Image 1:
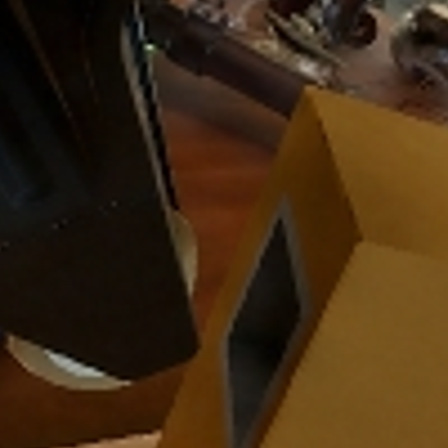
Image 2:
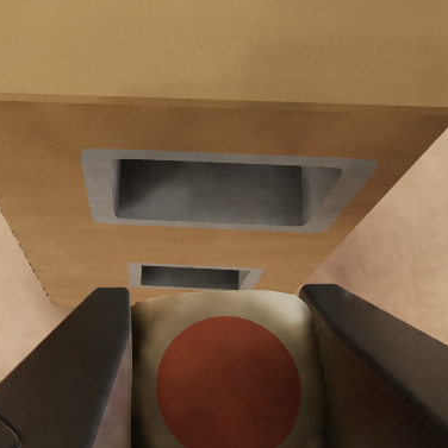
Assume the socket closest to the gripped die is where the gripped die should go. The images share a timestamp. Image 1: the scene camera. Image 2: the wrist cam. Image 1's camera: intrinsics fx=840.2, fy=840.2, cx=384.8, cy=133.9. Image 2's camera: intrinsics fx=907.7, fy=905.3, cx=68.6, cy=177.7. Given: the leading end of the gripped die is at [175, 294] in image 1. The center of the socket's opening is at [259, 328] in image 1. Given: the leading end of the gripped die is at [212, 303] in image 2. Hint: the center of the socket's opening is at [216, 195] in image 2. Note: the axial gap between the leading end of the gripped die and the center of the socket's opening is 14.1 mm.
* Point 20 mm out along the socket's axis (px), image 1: [130, 302]
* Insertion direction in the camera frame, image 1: [0.89, 0.27, 0.36]
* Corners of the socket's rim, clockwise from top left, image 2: [108, 158], [347, 167], [305, 226], [114, 218]
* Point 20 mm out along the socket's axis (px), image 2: [213, 356]
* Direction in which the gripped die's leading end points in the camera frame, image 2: [-0.03, -0.96, 0.29]
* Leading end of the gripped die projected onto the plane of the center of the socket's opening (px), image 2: [214, 189]
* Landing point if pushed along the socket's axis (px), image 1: [265, 312]

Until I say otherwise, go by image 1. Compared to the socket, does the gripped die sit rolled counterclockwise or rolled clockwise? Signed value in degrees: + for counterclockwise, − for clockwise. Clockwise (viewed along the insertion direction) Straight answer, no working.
0

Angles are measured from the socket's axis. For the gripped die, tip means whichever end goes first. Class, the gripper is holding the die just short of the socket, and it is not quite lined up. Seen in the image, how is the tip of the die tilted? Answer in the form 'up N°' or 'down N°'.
up 4°

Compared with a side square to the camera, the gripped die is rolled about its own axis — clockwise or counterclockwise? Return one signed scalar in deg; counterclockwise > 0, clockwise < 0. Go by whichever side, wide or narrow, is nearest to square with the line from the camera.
-36

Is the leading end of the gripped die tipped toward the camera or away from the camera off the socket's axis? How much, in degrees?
Away, 4 deg

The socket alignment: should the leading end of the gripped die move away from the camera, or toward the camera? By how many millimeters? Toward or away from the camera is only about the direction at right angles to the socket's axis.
Away, 1 mm

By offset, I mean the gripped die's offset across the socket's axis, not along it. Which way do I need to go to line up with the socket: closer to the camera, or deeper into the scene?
Deeper into the scene.

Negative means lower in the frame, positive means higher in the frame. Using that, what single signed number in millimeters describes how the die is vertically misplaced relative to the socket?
+2 mm

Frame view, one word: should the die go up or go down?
down
